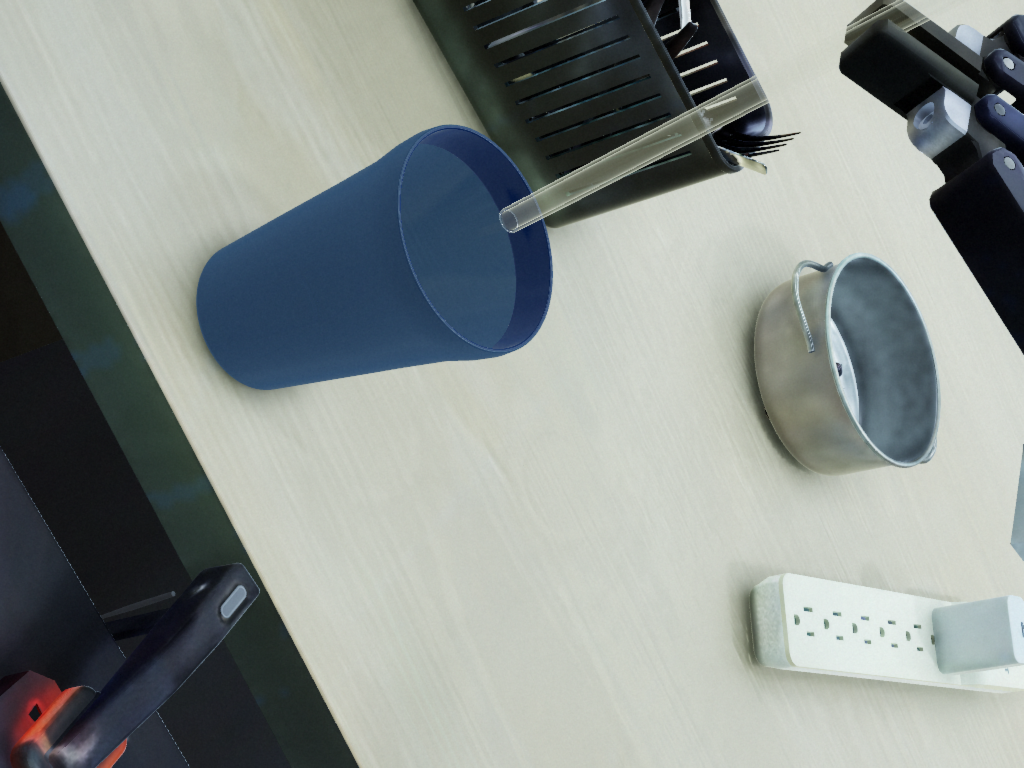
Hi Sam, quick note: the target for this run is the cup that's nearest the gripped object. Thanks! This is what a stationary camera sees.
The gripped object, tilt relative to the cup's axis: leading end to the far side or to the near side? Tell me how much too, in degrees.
Far side, 5°
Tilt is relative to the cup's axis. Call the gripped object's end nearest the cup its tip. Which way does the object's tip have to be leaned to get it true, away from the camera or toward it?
Toward
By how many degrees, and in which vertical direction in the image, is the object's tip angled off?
6° down
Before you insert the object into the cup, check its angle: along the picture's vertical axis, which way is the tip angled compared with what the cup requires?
Down
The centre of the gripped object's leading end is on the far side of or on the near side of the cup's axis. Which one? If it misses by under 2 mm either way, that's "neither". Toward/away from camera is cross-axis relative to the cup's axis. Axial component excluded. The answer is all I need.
Near side
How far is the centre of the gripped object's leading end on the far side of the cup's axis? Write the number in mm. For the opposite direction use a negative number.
-2.9
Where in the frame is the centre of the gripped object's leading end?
(508, 220)
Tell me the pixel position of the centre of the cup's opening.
(479, 238)
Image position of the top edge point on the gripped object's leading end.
(503, 208)
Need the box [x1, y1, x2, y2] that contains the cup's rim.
[401, 129, 550, 347]
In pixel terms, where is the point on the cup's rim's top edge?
(440, 129)
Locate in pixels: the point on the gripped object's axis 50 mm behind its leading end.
(609, 168)
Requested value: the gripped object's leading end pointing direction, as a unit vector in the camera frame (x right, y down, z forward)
[-0.68, 0.29, 0.68]
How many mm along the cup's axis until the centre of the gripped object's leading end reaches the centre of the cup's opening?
17.0 mm
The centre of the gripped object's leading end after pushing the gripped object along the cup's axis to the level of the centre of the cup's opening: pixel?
(472, 233)
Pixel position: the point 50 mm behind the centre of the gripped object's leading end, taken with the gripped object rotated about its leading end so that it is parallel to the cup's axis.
(621, 180)
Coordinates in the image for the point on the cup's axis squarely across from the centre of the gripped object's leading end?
(515, 225)
